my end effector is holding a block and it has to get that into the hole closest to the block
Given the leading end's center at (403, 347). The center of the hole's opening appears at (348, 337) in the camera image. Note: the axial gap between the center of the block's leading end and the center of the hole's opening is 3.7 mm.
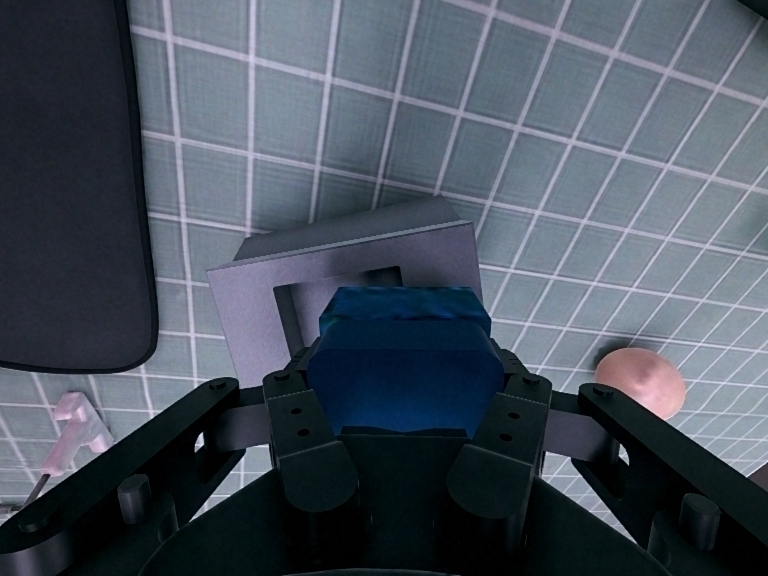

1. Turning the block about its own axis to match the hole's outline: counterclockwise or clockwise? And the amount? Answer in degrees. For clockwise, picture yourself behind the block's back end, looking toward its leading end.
counterclockwise, 9°
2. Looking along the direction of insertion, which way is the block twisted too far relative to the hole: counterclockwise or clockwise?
clockwise
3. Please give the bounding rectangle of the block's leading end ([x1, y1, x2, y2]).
[337, 286, 471, 402]
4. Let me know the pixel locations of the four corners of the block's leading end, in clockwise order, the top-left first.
(337, 286), (471, 286), (464, 402), (344, 400)
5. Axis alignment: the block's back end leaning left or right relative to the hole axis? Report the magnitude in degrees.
0°
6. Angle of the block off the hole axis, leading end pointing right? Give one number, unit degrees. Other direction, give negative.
0
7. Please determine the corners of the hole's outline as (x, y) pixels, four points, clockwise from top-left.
(272, 287), (399, 265), (420, 384), (302, 401)
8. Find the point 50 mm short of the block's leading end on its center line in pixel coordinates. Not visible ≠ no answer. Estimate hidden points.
(403, 411)
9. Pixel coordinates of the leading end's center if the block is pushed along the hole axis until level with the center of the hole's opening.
(403, 344)
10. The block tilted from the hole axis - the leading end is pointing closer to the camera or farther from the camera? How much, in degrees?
closer, 4°
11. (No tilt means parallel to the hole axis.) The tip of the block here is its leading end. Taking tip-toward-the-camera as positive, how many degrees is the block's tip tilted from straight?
4 degrees
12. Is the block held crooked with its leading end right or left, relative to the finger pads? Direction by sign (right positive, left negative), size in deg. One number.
0
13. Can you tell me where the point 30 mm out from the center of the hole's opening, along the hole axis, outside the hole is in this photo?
(337, 363)
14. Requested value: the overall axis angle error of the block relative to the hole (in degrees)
4°
